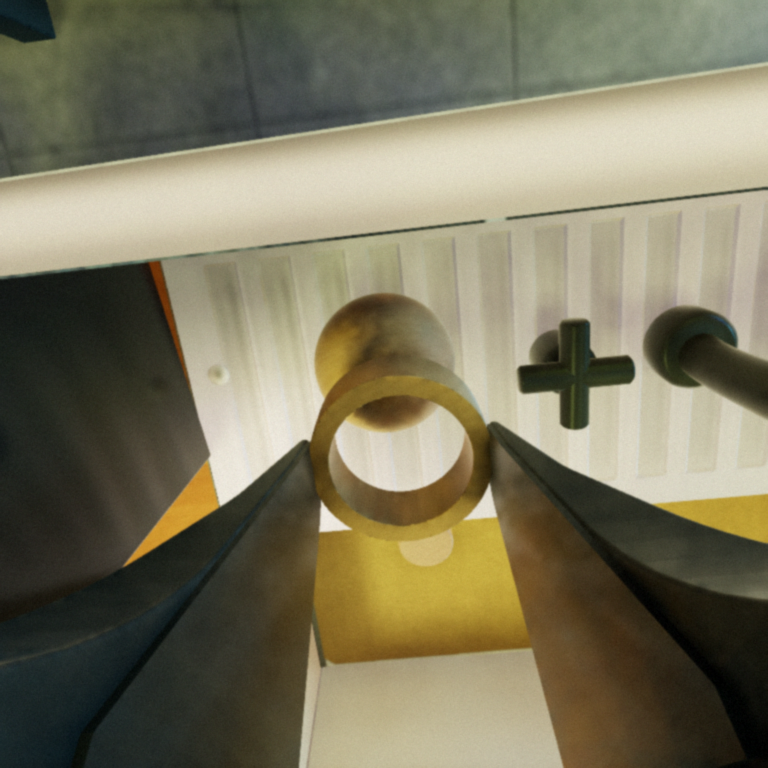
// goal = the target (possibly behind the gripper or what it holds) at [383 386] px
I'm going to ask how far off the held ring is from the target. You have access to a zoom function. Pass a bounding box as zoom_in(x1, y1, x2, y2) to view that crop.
zoom_in(260, 290, 530, 560)
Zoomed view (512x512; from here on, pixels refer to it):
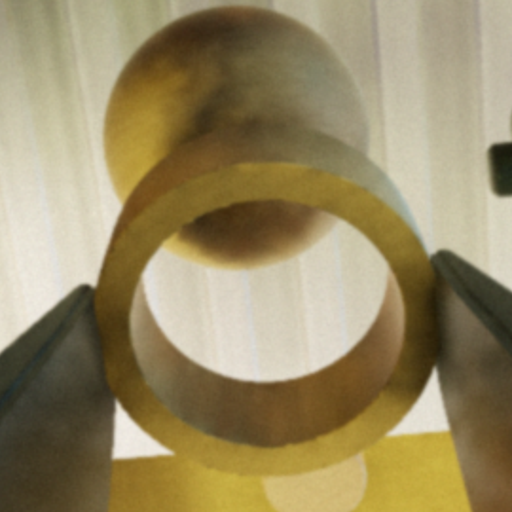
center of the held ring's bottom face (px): (265, 273)
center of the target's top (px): (234, 182)
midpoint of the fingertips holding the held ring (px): (257, 291)
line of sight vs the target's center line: 20 deg
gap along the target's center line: 9.8 mm
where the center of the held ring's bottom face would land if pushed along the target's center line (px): (264, 244)
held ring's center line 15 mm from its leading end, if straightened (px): (266, 327)
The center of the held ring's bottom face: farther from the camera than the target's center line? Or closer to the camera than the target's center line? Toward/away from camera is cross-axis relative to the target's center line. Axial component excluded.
farther
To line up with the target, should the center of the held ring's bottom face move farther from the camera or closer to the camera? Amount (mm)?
closer, 9.2 mm
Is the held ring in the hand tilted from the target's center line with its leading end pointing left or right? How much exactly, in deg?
0 deg
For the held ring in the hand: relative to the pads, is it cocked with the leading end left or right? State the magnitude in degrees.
0 deg
